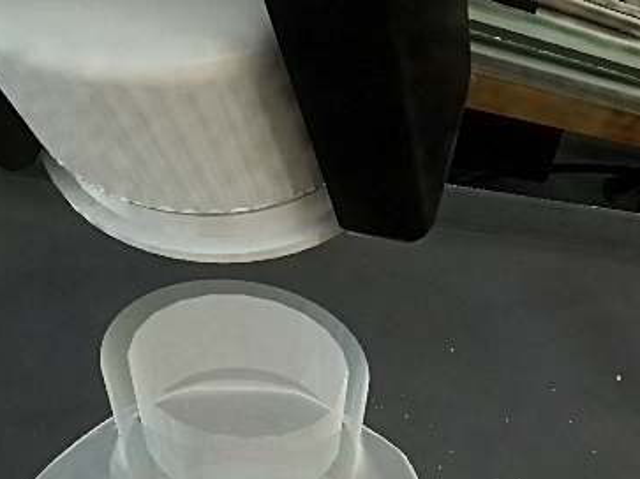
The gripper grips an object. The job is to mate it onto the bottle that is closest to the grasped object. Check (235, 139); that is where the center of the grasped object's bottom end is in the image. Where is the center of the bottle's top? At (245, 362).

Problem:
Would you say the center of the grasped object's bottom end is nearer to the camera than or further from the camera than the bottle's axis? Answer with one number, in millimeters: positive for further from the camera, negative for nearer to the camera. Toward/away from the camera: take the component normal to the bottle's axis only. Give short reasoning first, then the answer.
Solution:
Leading end at (235, 139), bottle at (245, 362)
Gap along the axis ≈ 28.8 mm
Pushed straight on, it lands at (243, 363)
Its miss has a component of 0.8 px nearer to the camera
Scale that way ≈ 6.49 px/mm
Offset = 0.8 / 6.49 = 0.1 mm
So: -0.1
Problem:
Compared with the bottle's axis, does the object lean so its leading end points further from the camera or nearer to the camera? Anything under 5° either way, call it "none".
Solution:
further
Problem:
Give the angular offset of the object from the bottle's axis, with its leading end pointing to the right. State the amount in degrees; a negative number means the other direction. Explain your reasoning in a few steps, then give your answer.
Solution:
Leading end at (235, 139)
10 mm back along its center line: (183, 25)
If it were straight, that would be at (230, 20)
The difference has a component of 49.2 px to the left
At about 16.5 px/mm, that's 49.2 / 16.5 = 3.0 mm
Its tail end leans asin(3.0 / 10) = 17° that way, so its leading end points to the right
So: 17
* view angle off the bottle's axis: 41°
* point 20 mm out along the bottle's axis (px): (241, 222)
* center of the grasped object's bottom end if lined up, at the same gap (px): (238, 139)
